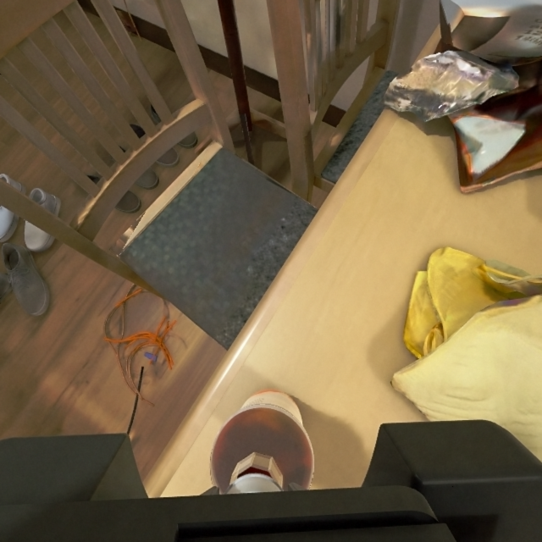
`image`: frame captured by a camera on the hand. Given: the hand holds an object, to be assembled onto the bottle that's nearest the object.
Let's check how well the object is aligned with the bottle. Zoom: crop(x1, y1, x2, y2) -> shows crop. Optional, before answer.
crop(180, 392, 330, 542)
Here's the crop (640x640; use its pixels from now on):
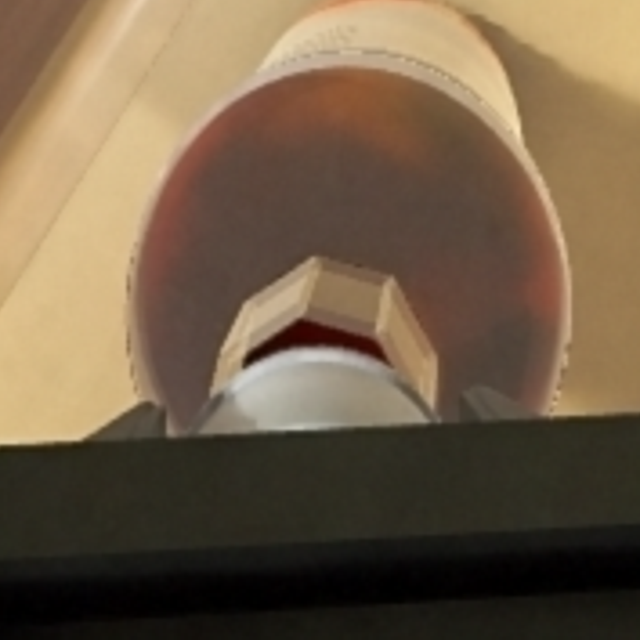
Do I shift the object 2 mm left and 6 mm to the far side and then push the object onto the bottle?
Not yet. That move goes the wrong way. Swing the object's back end 5 degrees left and 3 degrees to the far side, pivoting on its leading end. Move the object 2 mm left and 6 mm to the near side. Then push it straight on.
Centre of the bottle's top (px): (314, 436)
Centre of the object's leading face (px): (314, 521)
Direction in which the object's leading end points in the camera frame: [-0.05, 0.32, 0.95]
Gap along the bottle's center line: 4 mm
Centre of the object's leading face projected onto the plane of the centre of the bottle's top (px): (317, 507)
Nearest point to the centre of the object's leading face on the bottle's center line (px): (310, 449)
